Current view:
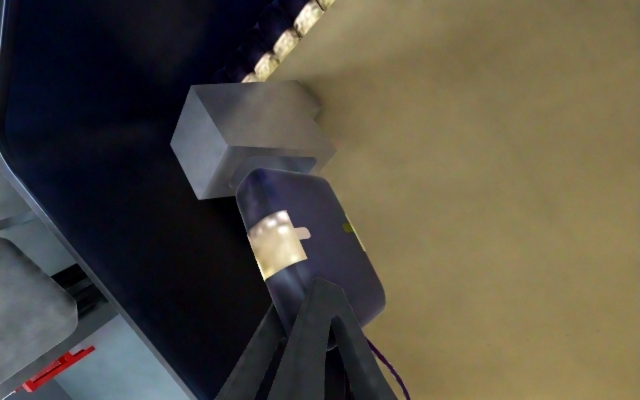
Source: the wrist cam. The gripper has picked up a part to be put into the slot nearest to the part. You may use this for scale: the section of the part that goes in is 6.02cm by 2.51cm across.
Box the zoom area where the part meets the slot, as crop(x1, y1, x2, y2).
crop(190, 50, 400, 260)
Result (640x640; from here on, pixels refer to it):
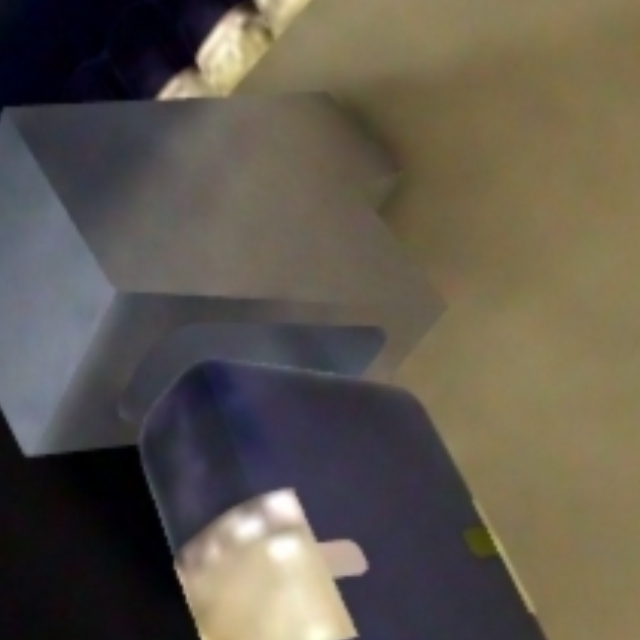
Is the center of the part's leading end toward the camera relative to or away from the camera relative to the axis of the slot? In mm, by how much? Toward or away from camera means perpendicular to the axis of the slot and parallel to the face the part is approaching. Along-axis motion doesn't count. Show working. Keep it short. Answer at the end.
Leading end at (280, 390), slot at (266, 371)
Gap along the axis ≈ 9.5 mm
Pushed straight in, it lands at (255, 352)
Its miss has a component of 21.6 px toward the camera
Scale that way ≈ 2.58 px/mm
Offset = 21.6 / 2.58 = 8.4 mm
So: 8.4 mm toward
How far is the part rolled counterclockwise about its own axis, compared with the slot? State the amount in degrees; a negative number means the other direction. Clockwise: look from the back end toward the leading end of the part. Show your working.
Across its leading end, its midline runs from (254, 415) to (307, 363)
Matched to the slot, that would run from (257, 416) to (305, 363)
So it's rolled about 5° clockwise
So: -5
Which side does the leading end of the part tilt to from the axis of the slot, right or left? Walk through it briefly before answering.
Leading end at (280, 390)
30 mm back along its center line: (343, 530)
If it were straight, that would be at (365, 519)
The difference has a component of 24.7 px left
At about 5.77 px/mm, that's 24.7 / 5.77 = 4.3 mm
Its back end leans asin(4.3 / 30) = 8° that way, so its leading end points right
So: Right
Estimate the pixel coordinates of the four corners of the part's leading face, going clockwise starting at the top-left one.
(197, 345), (393, 377), (341, 423), (143, 406)
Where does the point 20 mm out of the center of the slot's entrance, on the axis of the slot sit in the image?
(317, 448)
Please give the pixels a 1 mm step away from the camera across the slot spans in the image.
2.5
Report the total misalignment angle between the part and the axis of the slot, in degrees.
8
